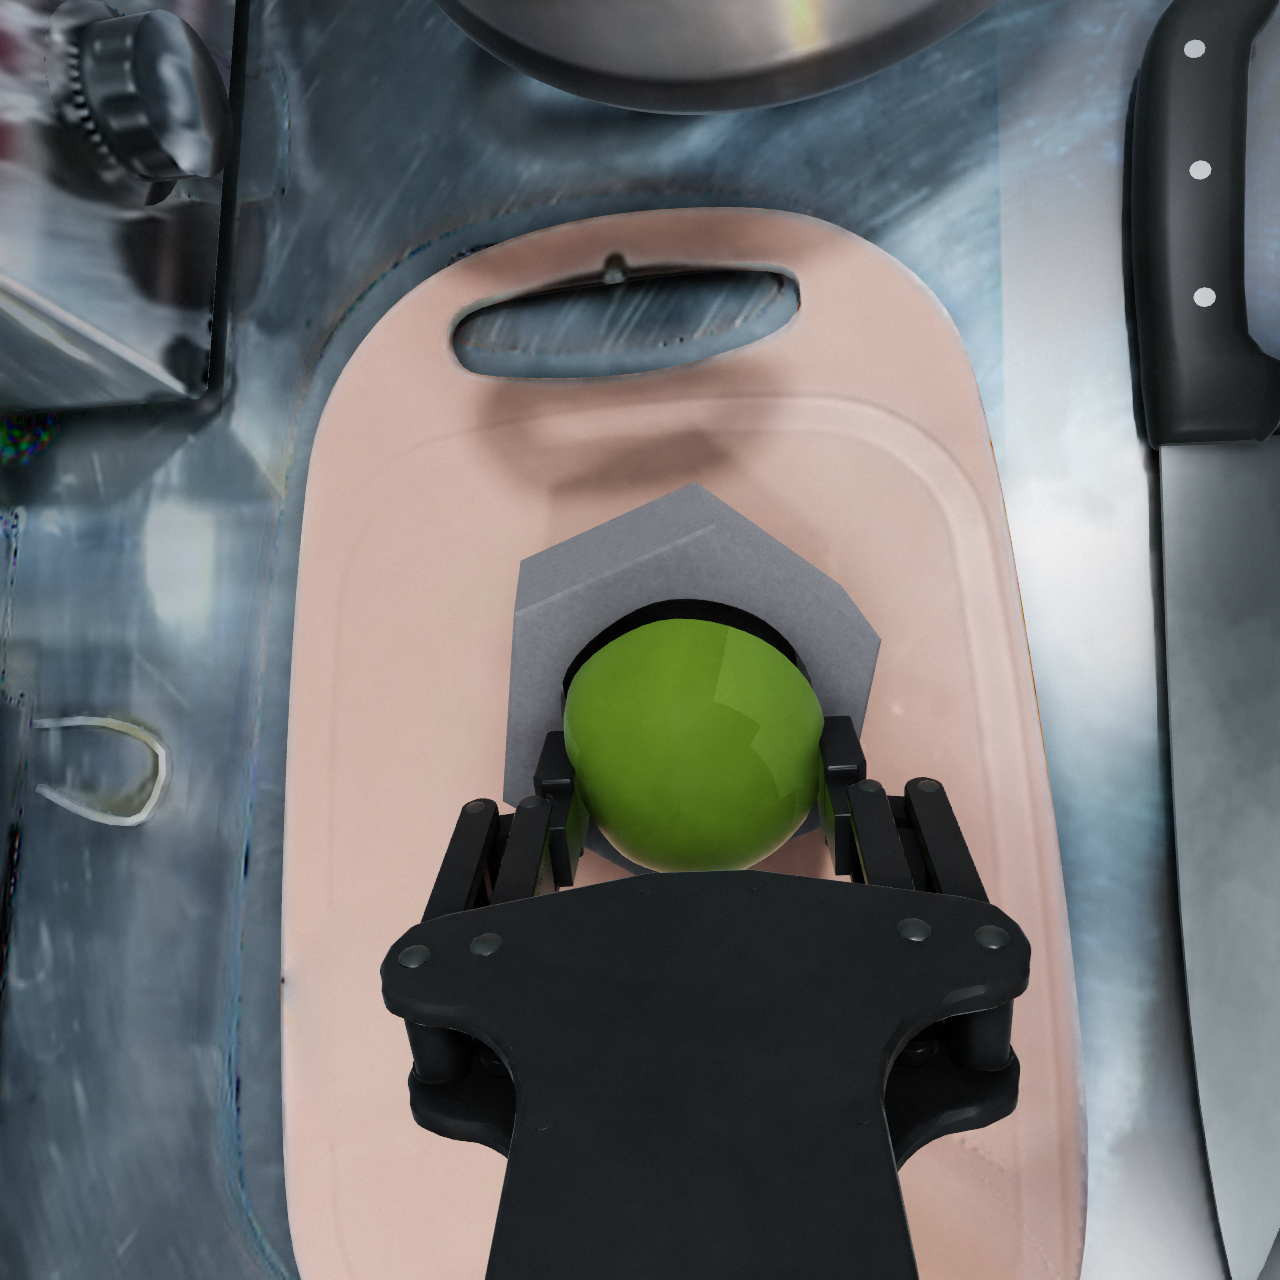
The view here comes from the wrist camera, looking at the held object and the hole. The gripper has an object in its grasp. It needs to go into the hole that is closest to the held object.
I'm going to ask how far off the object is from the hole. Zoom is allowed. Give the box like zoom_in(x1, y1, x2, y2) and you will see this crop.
zoom_in(460, 410, 990, 940)
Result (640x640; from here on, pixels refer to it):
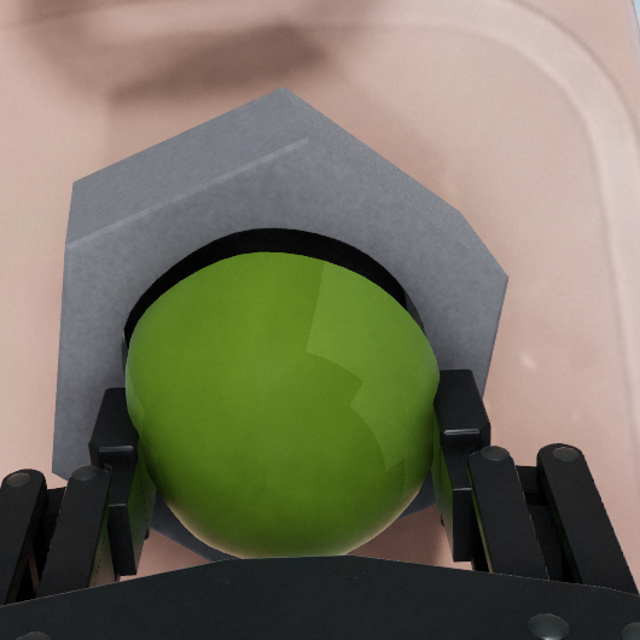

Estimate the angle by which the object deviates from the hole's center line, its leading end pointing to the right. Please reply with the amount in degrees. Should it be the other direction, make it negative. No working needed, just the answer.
11

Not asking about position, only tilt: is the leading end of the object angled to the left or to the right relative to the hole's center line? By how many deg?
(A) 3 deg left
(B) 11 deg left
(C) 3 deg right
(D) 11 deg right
D

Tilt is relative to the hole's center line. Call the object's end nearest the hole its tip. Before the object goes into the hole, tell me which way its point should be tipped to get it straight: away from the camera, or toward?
Away

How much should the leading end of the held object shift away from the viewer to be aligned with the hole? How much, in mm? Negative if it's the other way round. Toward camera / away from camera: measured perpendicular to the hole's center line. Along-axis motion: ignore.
-1

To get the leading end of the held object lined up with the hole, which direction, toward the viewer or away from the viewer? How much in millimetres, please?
1 mm toward

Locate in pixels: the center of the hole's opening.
(275, 378)

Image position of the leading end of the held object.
(282, 396)

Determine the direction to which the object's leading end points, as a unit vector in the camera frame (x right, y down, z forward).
[0.11, -0.47, 0.88]

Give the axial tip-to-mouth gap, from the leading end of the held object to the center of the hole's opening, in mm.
6

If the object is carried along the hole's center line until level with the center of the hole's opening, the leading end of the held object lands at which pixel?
(278, 380)

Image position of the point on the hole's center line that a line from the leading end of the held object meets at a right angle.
(279, 394)
